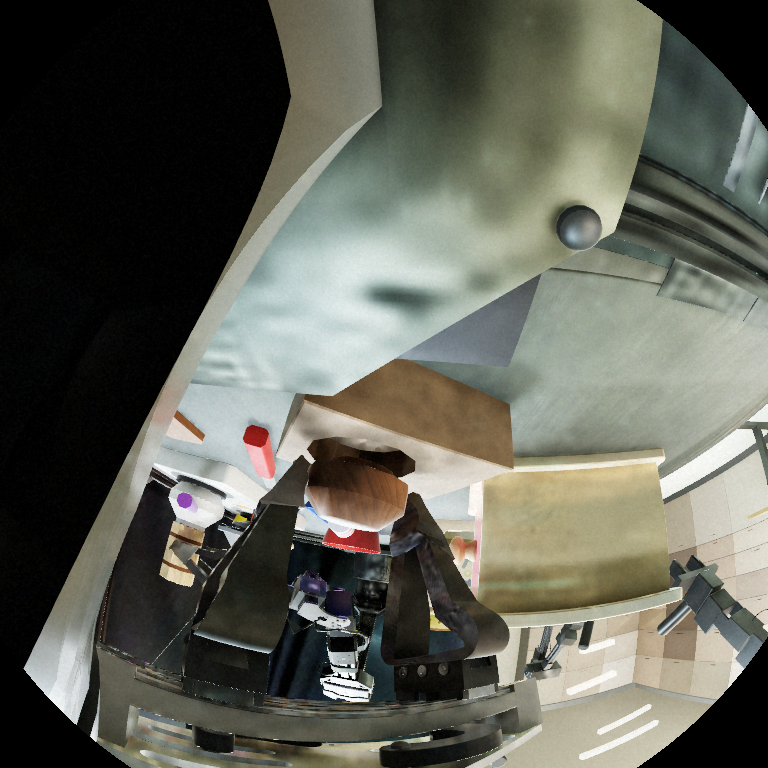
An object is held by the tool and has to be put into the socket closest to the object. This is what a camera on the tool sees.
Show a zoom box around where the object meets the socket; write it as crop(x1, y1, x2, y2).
crop(270, 400, 450, 580)
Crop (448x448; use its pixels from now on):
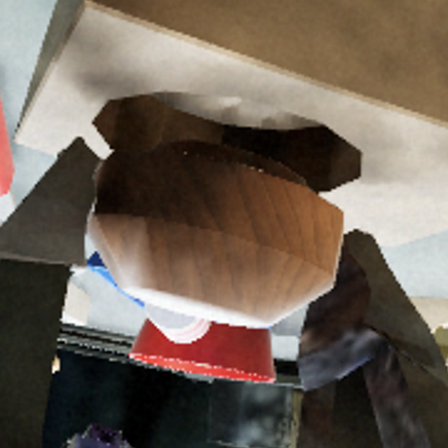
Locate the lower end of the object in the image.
(228, 171)
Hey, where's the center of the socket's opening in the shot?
(227, 151)
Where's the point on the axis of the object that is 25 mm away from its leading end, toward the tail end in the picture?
(194, 308)
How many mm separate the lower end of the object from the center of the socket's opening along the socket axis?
3.8 mm
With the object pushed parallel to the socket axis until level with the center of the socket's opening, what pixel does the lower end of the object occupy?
(231, 152)
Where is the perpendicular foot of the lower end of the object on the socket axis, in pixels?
(223, 171)
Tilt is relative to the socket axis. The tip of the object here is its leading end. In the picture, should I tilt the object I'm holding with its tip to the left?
Yes
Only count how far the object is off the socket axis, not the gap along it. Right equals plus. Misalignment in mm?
0.8 mm
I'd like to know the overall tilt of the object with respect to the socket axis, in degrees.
4°
